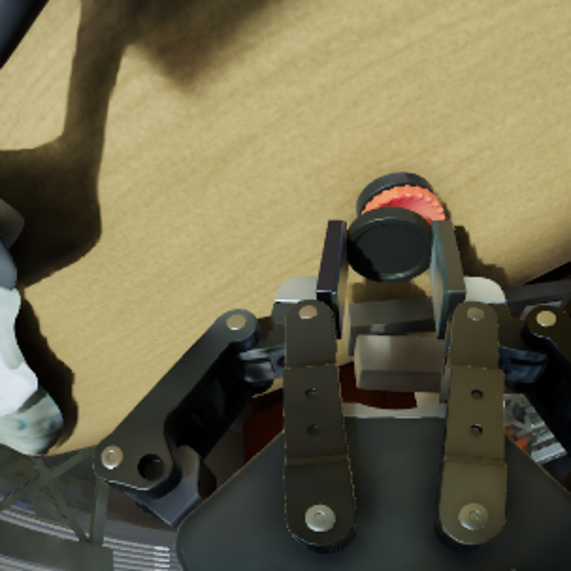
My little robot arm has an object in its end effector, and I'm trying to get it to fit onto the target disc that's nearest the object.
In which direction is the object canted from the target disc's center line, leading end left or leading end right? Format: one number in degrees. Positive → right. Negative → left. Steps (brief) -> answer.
Leading end at [390, 240]
10 mm back along its center line: [390, 260]
If it were straight, that would be at [396, 261]
The difference has a component of 5.2 px left
At about 2.91 px/mm, that's 5.2 / 2.91 = 1.8 mm
Its back end leans asin(1.8 / 10) = 10° that way, so its leading end points right
Answer: 10

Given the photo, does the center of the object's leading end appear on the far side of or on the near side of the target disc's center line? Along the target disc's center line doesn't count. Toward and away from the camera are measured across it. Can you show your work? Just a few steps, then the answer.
Leading end at [390, 240], target disc at [404, 228]
Gap along the axis ≈ 5.6 mm
Pushed straight on, it lands at [387, 229]
Its miss has a component of 3.9 px to the near side
Scale that way ≈ 1.88 px/mm
Offset = 3.9 / 1.88 = 2.1 mm
Answer: Near side

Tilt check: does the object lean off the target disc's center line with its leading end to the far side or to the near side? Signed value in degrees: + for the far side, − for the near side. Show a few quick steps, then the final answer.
Leading end at [390, 240]
10 mm back along its center line: [390, 260]
If it were straight, that would be at [396, 261]
The difference has a component of 1.8 px to the near side
At about 1.88 px/mm, that's 1.8 / 1.88 = 1.0 mm
Its back end leans asin(1.0 / 10) = 6° that way, so its leading end points to the far side
Answer: 6

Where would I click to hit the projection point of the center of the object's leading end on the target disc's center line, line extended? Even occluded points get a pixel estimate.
[407, 239]
